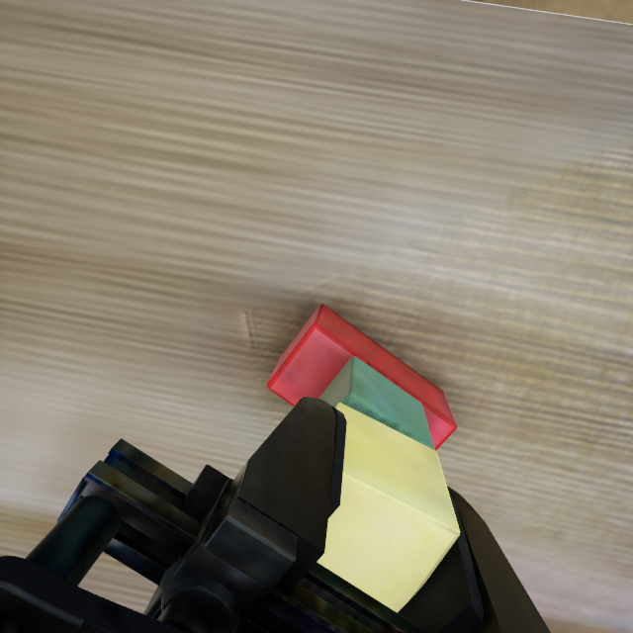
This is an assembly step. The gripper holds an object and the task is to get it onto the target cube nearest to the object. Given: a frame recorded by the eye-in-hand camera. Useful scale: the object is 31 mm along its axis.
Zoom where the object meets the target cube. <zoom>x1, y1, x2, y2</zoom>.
<zoom>220, 340, 490, 610</zoom>
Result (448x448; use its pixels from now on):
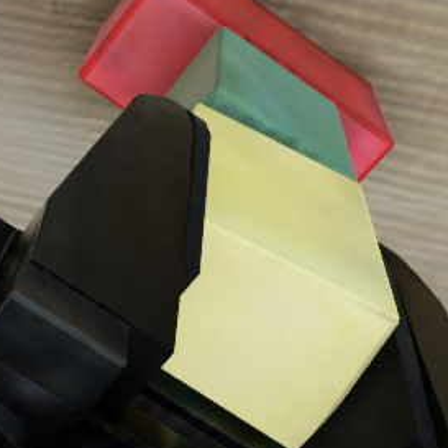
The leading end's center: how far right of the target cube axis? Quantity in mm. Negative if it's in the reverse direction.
0.0
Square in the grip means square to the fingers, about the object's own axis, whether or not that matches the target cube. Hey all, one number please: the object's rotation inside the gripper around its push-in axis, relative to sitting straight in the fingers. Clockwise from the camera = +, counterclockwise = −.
-7°
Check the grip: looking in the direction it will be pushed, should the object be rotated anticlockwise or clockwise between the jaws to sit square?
It should be rotated clockwise between the jaws.
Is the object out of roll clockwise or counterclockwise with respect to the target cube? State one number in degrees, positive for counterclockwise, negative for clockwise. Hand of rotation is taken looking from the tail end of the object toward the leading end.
9
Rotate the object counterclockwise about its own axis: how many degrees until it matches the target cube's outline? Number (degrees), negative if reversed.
-9
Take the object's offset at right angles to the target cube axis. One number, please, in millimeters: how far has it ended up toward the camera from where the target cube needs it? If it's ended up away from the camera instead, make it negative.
+0.8 mm
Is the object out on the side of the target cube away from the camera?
No
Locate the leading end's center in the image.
(236, 212)
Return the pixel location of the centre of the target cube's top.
(236, 198)
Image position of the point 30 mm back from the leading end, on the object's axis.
(236, 351)
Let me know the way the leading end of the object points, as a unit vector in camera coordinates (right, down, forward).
[0.09, -0.25, 0.96]
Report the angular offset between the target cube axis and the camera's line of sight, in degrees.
32°
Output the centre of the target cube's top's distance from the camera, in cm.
13.5 cm
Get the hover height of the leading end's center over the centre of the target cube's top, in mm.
5.2 mm
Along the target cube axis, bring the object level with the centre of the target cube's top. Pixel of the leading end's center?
(236, 194)
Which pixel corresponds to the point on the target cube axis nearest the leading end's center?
(236, 216)
